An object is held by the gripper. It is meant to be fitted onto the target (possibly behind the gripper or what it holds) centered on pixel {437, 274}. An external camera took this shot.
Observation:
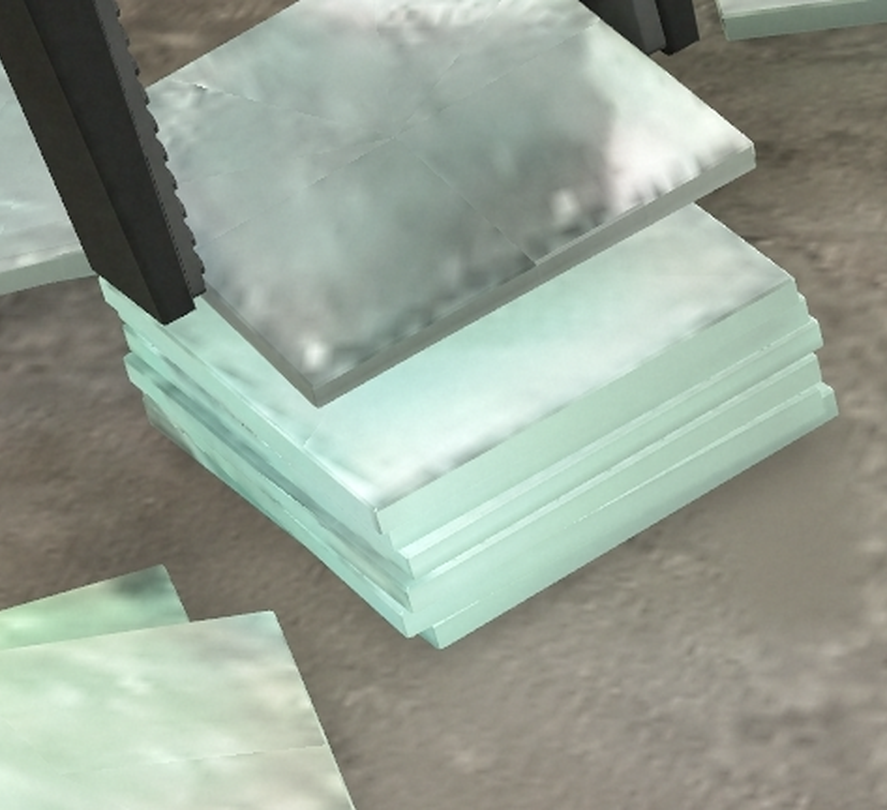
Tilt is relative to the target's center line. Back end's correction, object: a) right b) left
b

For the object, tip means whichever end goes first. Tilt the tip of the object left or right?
Right

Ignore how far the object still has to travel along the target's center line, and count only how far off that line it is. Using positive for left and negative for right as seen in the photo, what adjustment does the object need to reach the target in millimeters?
-1 mm

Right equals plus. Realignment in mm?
1 mm

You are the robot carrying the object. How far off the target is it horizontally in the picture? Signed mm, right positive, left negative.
-1 mm

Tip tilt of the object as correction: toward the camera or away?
As correction, the tip should be tilted 4.0° toward the camera.

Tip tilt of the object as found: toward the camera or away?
As found, the tip is tilted 4.0° away from the camera.
